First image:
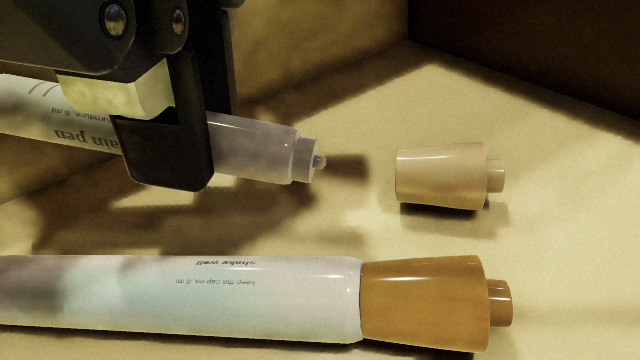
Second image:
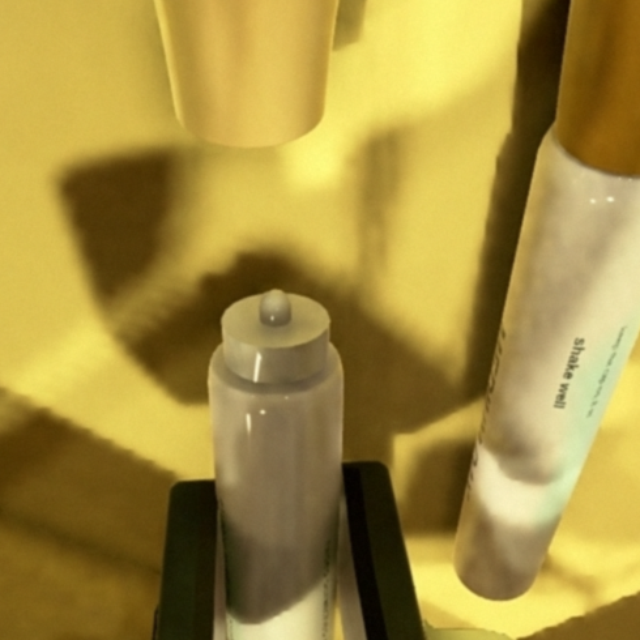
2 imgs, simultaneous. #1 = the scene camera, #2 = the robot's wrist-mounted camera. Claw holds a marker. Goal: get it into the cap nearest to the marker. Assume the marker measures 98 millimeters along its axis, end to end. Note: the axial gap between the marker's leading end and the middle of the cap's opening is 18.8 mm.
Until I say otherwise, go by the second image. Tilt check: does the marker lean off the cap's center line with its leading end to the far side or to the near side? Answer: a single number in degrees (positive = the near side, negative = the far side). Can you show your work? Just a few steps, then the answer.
Leading end at (274, 291)
50 mm back along its center line: (281, 588)
If it were straight, that would be at (277, 527)
The difference has a component of 64.4 px to the near side
At about 5.76 px/mm, that's 64.4 / 5.76 = 11.2 mm
Its tail end leans asin(11.2 / 50) = 13° that way, so its leading end points to the far side
Final answer: -13
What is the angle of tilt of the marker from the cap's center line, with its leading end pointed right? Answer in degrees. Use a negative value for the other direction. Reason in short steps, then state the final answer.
Leading end at (274, 291)
50 mm back along its center line: (281, 588)
If it were straight, that would be at (277, 527)
The difference has a component of 2.2 px right
At about 6.45 px/mm, that's 2.2 / 6.45 = 0.3 mm
Its tail end leans asin(0.3 / 50) = 0° that way
Final answer: 0
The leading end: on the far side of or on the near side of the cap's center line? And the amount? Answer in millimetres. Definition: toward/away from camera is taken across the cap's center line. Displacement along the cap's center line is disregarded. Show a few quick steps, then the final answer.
The second image: leading end at (274, 291), cap at (250, 109)
The first image: leading end at (326, 163), cap at (396, 175)
Let g be the gap along the axis, d the offset away from the second image's camera, and s the offset to the right in the second image
s ≈ 2.1 mm
In the second image it looks 19.1 mm out along the axis: 0.88 g - 0.48 d + 0.01 s = 19.1
In the first image it looks -3.1 mm across the axis (down is positive): 0.8 d + 0.59 s = -3.1
Solving: g = 18.7 mm, d = -5.4 mm
Final answer: Near side, 5.4 mm
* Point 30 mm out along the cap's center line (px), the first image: (292, 174)
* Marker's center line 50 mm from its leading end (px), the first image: (155, 131)
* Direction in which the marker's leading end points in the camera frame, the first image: [0.98, 0.18, -0.10]
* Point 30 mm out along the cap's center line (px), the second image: (258, 330)
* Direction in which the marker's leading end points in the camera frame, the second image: [-0.01, -0.81, -0.58]
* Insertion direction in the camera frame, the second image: [0.01, -0.66, -0.75]
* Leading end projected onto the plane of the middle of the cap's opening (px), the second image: (273, 138)
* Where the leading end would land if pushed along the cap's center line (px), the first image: (395, 163)
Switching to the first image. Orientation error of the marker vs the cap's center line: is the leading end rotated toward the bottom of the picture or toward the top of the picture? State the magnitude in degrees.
Down, 10 degrees
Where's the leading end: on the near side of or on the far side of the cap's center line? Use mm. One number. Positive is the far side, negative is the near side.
-4.8
